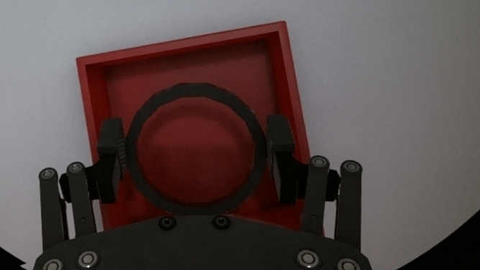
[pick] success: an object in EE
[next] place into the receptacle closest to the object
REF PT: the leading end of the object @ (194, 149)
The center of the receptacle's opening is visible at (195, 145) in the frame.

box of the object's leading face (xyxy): [126, 82, 264, 212]
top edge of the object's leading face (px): (194, 81)
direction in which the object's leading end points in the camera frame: [0.12, -0.19, 0.97]

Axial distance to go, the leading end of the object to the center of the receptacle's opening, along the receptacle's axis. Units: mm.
Can't tell exactly from nearly end-on: about 0 to 19 mm. A look from the side would help.
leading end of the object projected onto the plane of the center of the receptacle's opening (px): (195, 146)
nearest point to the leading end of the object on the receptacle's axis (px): (195, 148)

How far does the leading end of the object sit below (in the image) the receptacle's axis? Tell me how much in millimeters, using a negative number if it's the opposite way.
0.3

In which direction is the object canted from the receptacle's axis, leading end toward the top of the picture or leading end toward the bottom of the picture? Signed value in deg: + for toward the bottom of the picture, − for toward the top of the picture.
-12

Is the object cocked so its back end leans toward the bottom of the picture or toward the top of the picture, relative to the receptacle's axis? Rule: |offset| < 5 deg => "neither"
down

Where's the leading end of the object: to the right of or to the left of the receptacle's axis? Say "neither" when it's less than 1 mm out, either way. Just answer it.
neither

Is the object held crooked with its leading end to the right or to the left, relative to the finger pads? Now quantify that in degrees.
0 deg

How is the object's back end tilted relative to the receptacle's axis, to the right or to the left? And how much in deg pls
right, 1 deg
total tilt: 12 deg
